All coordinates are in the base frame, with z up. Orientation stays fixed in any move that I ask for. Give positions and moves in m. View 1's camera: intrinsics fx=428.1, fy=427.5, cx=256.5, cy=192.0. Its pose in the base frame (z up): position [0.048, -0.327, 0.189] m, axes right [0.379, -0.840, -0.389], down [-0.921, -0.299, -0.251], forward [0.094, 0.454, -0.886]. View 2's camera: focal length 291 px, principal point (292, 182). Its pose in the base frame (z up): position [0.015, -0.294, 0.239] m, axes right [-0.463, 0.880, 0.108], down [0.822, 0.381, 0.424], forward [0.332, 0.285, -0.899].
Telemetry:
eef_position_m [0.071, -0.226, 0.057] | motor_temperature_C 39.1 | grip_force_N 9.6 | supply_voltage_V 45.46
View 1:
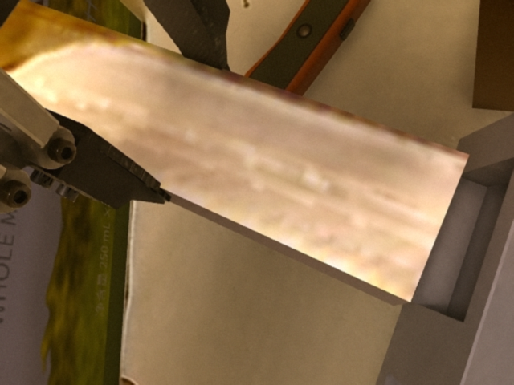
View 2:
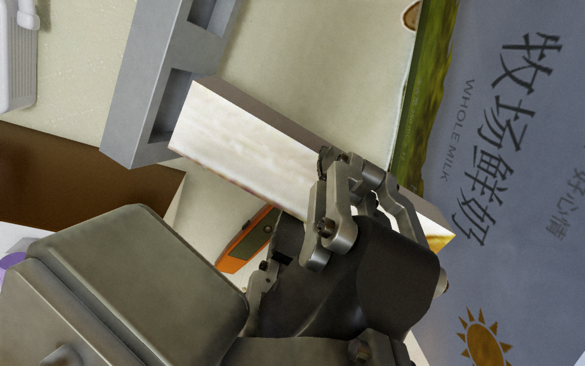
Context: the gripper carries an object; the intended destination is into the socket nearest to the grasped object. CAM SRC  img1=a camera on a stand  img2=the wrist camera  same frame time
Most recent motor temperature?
39.1 C
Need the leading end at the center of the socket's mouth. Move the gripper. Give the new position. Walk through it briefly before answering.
Now at [0.071, -0.226, 0.057]
Move by [0.004, -0.008, -0.005]
x: 0.071 + 0.004 = 0.075
y: -0.226 - 0.008 = -0.234
z: 0.057 - 0.005 = 0.052
Final answer: [0.075, -0.234, 0.052]
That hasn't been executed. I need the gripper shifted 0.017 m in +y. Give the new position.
[0.071, -0.209, 0.057]
